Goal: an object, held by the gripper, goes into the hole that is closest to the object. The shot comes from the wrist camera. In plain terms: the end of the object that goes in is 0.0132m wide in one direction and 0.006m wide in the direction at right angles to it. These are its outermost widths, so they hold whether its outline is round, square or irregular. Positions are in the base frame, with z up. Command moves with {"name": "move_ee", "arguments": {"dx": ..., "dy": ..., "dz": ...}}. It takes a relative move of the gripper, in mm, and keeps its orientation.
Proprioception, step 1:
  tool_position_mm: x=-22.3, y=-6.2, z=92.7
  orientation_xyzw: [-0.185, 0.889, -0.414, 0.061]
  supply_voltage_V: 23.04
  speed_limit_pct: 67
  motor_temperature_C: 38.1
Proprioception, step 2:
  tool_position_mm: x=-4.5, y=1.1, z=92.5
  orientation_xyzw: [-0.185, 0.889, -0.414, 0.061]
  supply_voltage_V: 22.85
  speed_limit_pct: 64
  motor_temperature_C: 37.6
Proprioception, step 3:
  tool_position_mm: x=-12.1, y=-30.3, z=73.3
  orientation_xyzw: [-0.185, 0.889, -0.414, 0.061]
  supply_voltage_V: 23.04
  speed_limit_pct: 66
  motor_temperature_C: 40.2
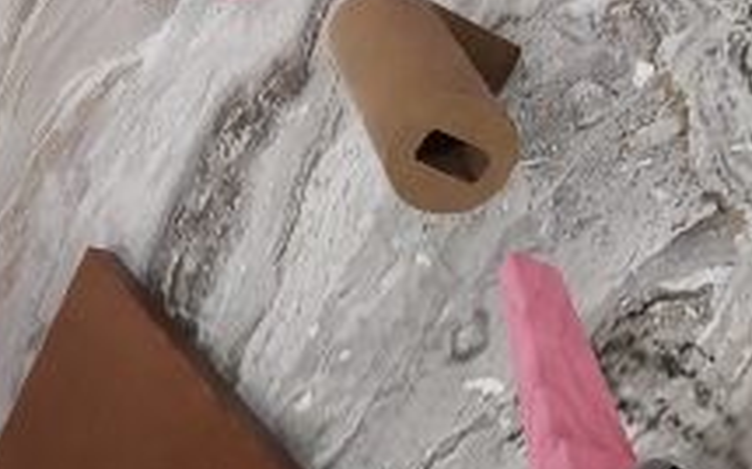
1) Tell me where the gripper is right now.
x=-12.1, y=-30.3, z=73.3
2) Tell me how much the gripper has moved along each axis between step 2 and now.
x=-7.6, y=-31.4, z=-19.2
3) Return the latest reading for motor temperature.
40.2 C
